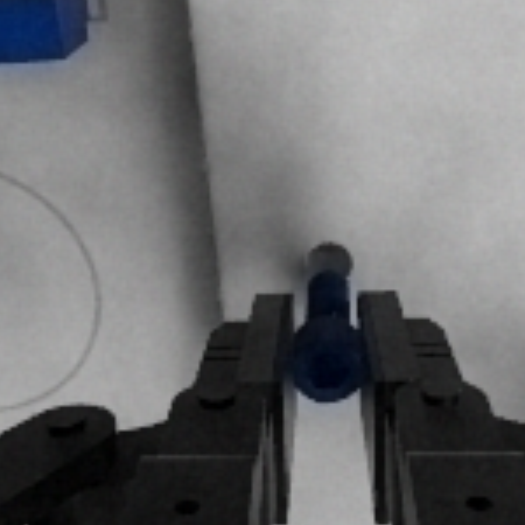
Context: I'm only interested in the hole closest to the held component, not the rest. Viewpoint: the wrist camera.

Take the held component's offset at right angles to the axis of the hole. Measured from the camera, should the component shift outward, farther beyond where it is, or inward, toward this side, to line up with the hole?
Inward

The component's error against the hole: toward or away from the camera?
Away
